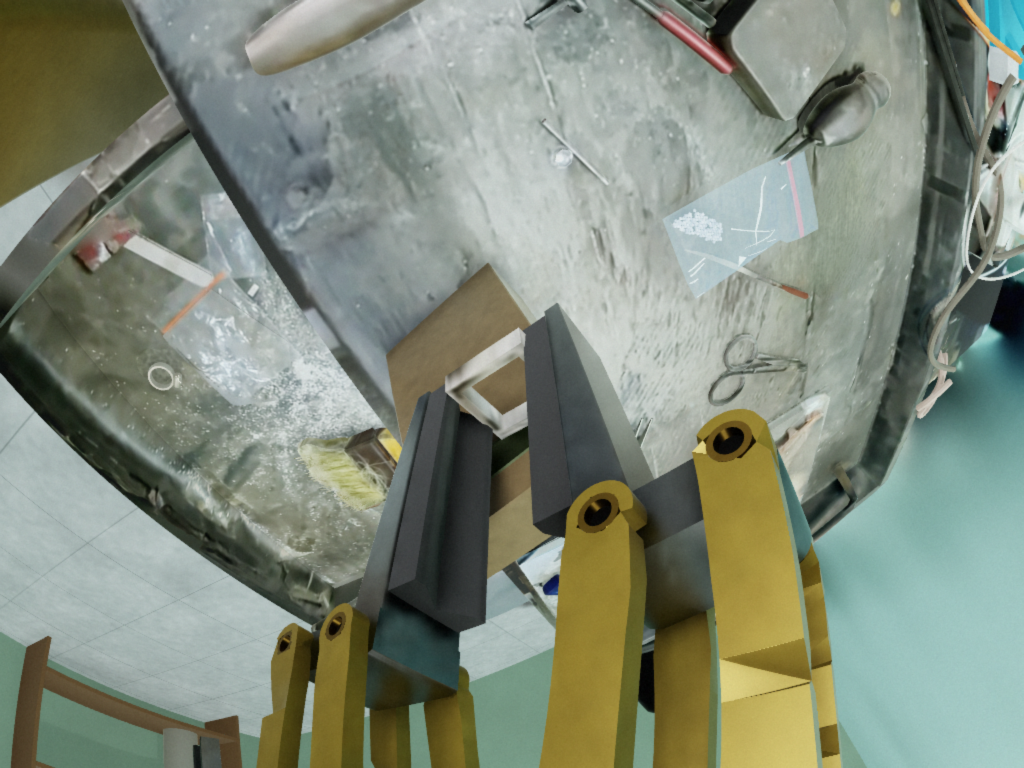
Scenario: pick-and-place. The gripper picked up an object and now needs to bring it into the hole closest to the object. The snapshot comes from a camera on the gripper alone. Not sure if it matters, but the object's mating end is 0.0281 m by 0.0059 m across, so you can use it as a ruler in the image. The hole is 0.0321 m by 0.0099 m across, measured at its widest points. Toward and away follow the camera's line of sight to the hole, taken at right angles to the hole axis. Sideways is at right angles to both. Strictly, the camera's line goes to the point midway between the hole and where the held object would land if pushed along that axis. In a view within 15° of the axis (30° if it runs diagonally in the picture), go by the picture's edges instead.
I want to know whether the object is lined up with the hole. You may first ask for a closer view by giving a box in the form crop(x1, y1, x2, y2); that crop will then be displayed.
crop(420, 200, 700, 480)
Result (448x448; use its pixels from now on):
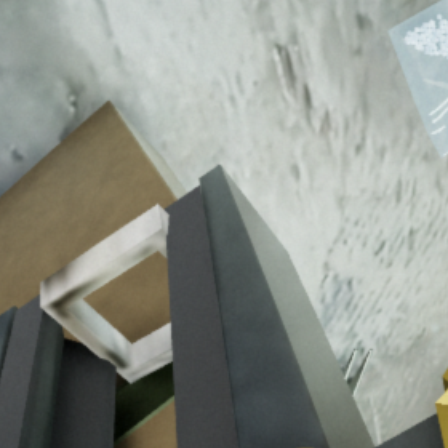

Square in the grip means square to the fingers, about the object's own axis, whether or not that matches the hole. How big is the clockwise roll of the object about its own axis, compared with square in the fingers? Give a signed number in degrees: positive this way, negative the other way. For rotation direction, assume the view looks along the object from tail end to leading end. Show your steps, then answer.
Across its leading end, its midline runs from [129, 371] to [250, 305]
Square in the fingers, that would run from [130, 376] to [249, 301]
So it's rolled about 5° clockwise
Answer: 5

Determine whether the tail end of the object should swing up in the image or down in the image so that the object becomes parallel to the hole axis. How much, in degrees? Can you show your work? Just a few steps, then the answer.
Leading end at [187, 339]
20 mm back along its center line: [121, 285]
If it were straight, that would be at [124, 284]
The difference has a component of 2.1 px down in the image
At about 5.83 px/mm, that's 2.1 / 5.83 = 0.4 mm
Its tail end leans asin(0.4 / 20) = 1° that way, so its leading end points up in the image
Answer: up, 1 degree

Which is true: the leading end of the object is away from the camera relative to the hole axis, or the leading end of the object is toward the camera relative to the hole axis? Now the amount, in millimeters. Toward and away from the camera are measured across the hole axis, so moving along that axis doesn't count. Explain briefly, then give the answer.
Leading end at [187, 339], hole at [142, 395]
Gap along the axis ≈ 0.5 mm
Pushed straight in, it lands at [189, 341]
Its miss has a component of 2.5 px toward the camera
Scale that way ≈ 3.67 px/mm
Offset = 2.5 / 3.67 = 0.7 mm
Answer: toward, 0.7 mm

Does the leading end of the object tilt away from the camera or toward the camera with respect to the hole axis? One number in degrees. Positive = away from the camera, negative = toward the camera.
-1

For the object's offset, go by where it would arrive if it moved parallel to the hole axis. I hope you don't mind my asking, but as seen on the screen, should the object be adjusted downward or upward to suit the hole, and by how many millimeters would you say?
Downward, 13.6 mm

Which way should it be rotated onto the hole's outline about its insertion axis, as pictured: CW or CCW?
CCW

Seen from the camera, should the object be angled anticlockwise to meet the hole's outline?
Yes
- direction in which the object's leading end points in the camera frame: [0.60, 0.51, 0.62]
